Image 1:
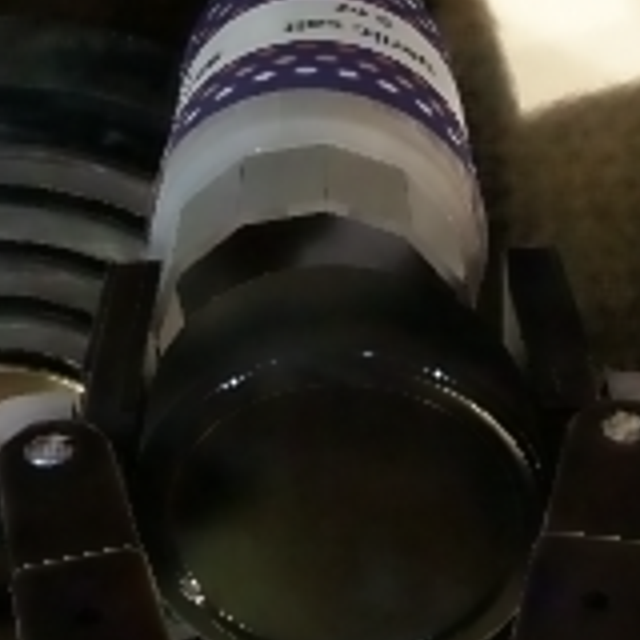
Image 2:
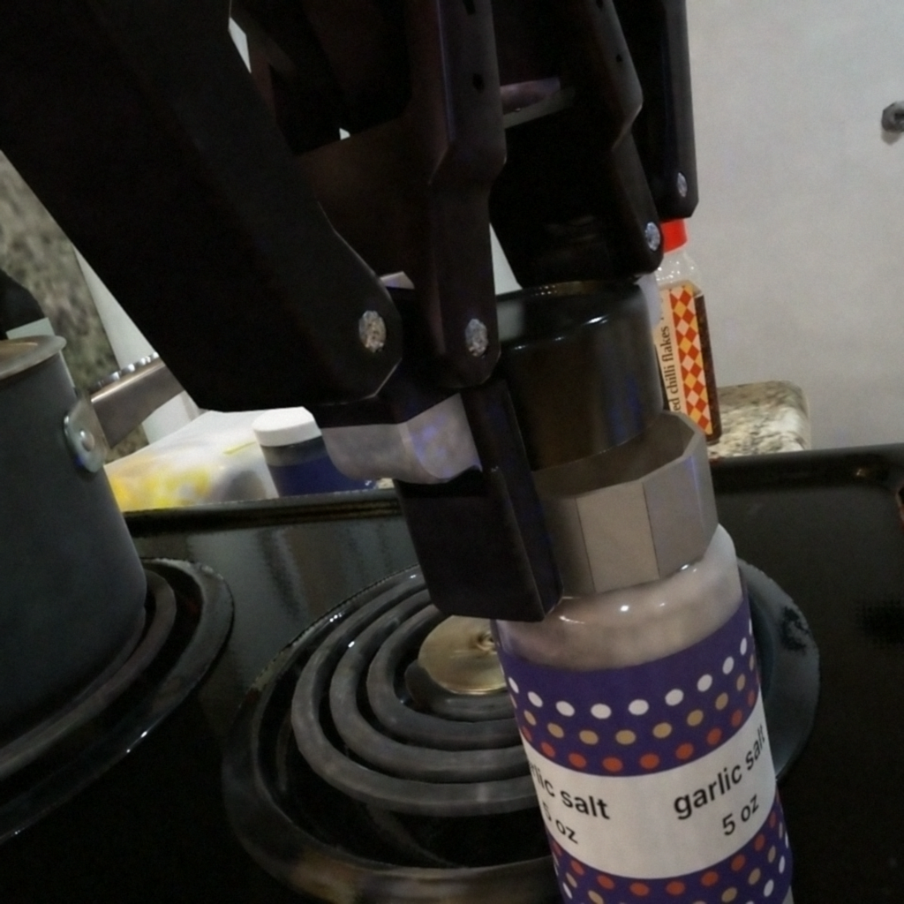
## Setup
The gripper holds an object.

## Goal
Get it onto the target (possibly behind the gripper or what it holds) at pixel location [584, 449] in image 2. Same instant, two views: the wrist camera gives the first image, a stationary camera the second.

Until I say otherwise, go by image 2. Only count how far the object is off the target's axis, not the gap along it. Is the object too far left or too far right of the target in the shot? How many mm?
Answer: Left, 8.1 mm
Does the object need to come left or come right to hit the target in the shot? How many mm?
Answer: Right, 8.1 mm
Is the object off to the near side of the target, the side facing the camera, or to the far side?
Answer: far
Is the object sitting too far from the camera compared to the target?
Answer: Yes
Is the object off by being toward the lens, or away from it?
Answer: Away from the lens, 2.4 mm.
